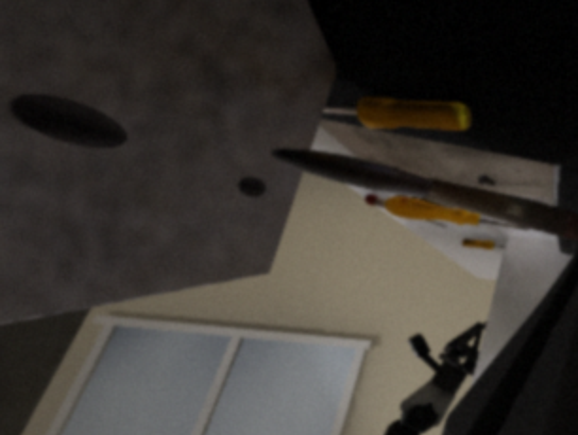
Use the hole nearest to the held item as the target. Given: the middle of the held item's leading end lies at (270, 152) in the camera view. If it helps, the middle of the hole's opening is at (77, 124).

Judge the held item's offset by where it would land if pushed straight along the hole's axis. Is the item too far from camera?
Yes
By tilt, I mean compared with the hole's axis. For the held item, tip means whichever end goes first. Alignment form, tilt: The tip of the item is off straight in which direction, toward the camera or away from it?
The tip is off straight by 9° toward the camera.
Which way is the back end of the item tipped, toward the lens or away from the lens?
Away from the lens
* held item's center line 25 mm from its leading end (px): (408, 187)
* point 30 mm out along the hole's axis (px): (303, 178)
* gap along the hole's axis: 2.32 cm
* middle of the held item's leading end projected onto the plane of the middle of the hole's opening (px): (97, 107)
